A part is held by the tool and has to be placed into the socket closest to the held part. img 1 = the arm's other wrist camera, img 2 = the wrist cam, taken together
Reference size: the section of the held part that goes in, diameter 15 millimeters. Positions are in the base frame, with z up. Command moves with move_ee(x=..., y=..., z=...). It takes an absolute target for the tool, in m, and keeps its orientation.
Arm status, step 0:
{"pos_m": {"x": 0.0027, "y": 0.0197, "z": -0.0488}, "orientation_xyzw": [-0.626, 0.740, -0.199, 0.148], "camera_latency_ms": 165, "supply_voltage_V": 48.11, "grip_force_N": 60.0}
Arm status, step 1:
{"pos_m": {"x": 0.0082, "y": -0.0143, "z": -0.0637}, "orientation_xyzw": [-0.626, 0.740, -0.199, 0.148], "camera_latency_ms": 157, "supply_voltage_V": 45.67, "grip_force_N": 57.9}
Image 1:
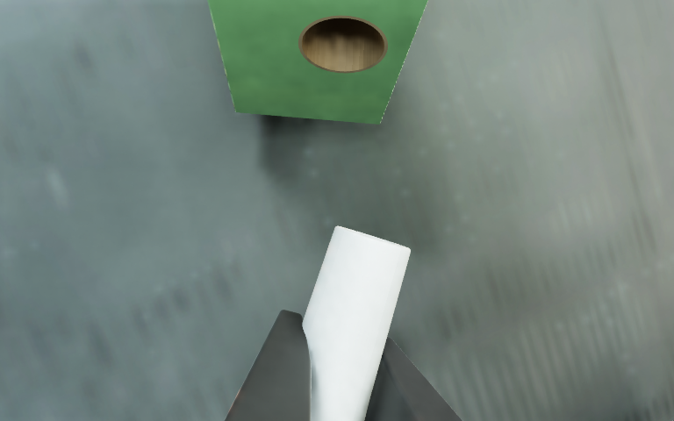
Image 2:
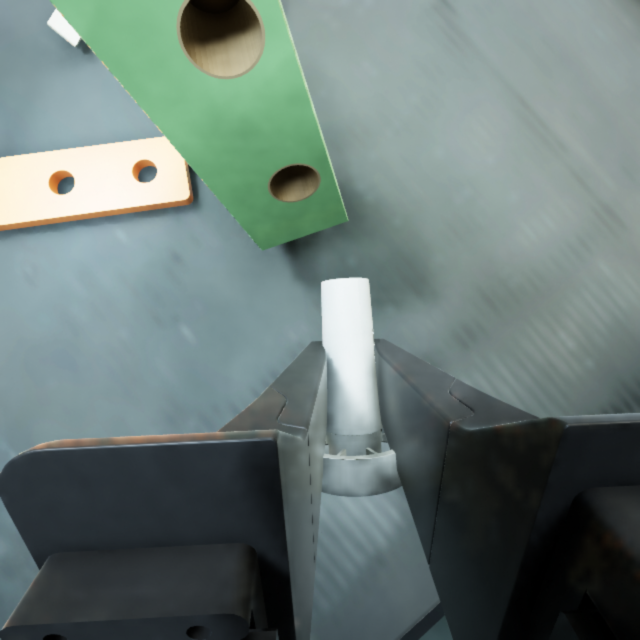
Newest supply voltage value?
45.67 V
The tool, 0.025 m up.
move_ee(x=0.0082, y=-0.0143, z=-0.0387)
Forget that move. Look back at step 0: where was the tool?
{"x": 0.0027, "y": 0.0197, "z": -0.0488}
